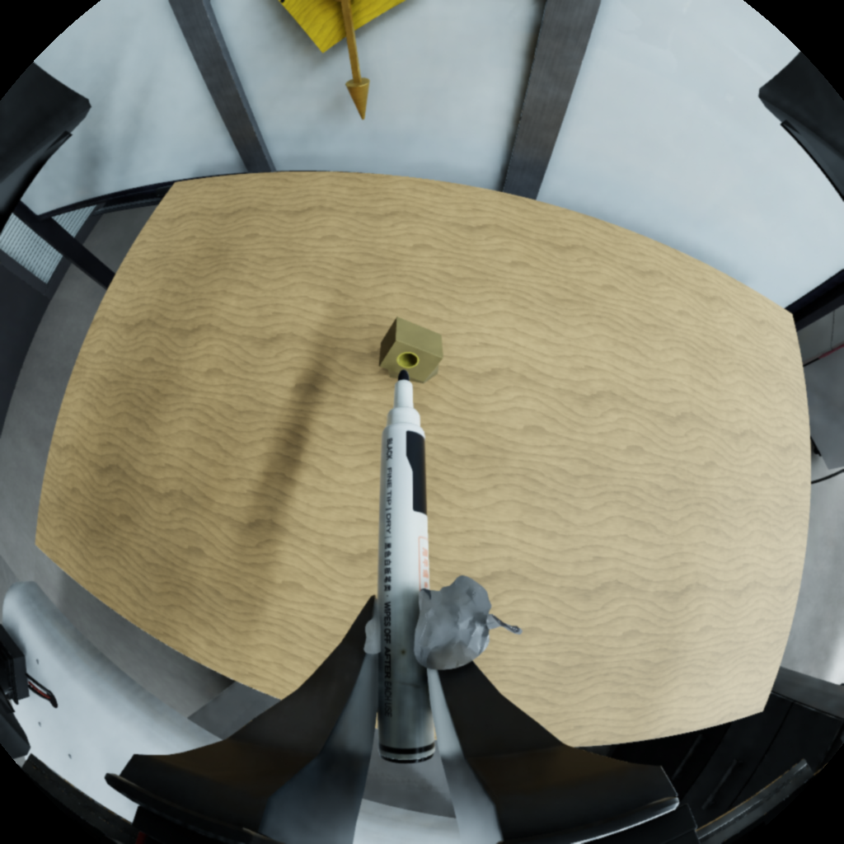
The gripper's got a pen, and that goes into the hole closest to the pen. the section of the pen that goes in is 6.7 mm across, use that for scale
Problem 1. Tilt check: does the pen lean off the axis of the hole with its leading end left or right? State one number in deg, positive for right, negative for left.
-0.4

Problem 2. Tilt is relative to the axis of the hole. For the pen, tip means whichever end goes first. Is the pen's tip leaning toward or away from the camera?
It's leaning toward the camera.

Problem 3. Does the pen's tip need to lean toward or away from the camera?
It needs to lean away from the camera.

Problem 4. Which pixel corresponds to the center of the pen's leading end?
(403, 370)

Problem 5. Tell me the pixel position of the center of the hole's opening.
(407, 360)

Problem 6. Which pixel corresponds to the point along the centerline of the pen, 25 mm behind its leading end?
(403, 426)

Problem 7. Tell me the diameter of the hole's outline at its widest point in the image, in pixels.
19

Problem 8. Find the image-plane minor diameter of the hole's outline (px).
14

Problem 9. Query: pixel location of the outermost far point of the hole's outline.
(407, 366)

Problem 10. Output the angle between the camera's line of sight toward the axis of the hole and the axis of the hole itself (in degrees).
44.0

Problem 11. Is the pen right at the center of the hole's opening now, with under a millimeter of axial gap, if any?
No

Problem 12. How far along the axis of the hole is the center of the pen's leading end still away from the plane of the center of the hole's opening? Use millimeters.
5.9 mm

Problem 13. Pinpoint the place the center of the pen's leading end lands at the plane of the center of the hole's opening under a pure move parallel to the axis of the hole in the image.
(403, 359)

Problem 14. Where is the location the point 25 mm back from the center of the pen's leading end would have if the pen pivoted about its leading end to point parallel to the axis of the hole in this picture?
(402, 423)
